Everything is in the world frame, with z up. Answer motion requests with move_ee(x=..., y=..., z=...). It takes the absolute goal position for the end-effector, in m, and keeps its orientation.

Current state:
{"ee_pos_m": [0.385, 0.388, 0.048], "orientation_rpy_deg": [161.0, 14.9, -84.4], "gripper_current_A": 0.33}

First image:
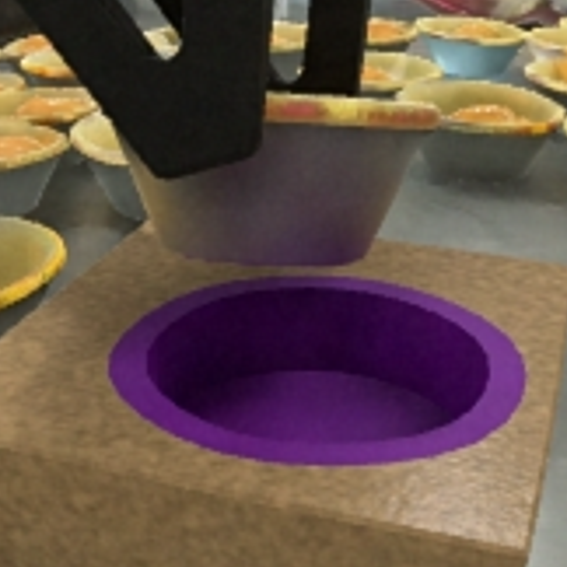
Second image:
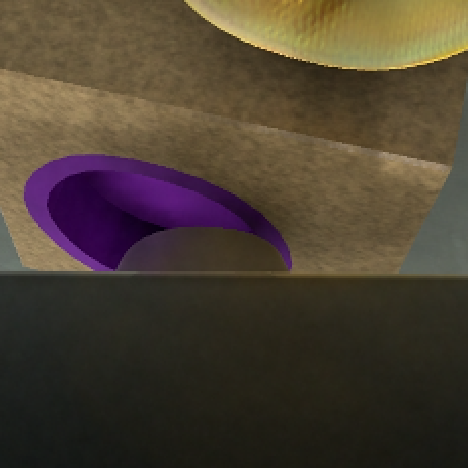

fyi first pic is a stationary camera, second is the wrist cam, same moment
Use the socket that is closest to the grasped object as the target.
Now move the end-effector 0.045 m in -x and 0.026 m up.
move_ee(x=0.340, y=0.388, z=0.074)

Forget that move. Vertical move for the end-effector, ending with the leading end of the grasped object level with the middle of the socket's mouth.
move_ee(x=0.385, y=0.388, z=0.039)
